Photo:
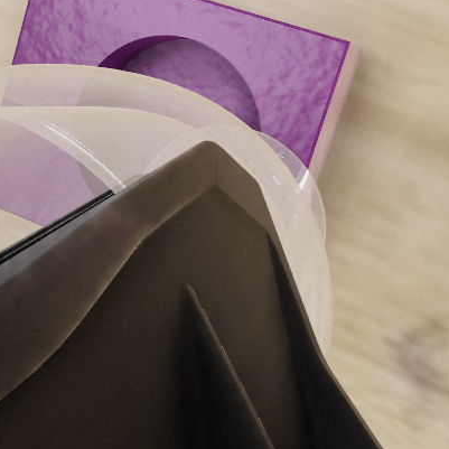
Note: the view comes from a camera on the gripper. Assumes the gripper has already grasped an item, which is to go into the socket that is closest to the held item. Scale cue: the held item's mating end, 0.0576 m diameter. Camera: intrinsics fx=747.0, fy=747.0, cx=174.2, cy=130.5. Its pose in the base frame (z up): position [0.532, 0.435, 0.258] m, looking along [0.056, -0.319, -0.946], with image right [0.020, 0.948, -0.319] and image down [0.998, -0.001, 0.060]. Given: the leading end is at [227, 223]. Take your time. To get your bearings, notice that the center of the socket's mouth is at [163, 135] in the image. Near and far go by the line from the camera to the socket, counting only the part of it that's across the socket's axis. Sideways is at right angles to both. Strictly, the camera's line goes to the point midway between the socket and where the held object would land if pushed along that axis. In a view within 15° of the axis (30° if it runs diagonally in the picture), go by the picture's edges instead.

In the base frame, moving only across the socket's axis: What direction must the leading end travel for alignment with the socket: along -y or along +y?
-y
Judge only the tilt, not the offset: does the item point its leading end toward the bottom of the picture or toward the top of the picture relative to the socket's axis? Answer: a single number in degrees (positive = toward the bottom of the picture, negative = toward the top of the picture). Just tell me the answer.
1
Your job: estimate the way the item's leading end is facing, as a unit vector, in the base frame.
[0.01, 0.02, -1.00]
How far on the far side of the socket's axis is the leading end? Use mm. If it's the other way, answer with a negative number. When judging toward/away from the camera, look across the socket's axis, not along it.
-8.9
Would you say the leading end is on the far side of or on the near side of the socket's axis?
near side
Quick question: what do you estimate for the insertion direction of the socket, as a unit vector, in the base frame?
[0.00, 0.00, -1.00]
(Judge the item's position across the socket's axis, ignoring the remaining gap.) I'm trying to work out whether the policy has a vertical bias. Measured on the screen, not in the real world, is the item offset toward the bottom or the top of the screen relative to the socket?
Bottom
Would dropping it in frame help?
No
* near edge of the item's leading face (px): [318, 188]
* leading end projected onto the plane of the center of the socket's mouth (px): [229, 222]
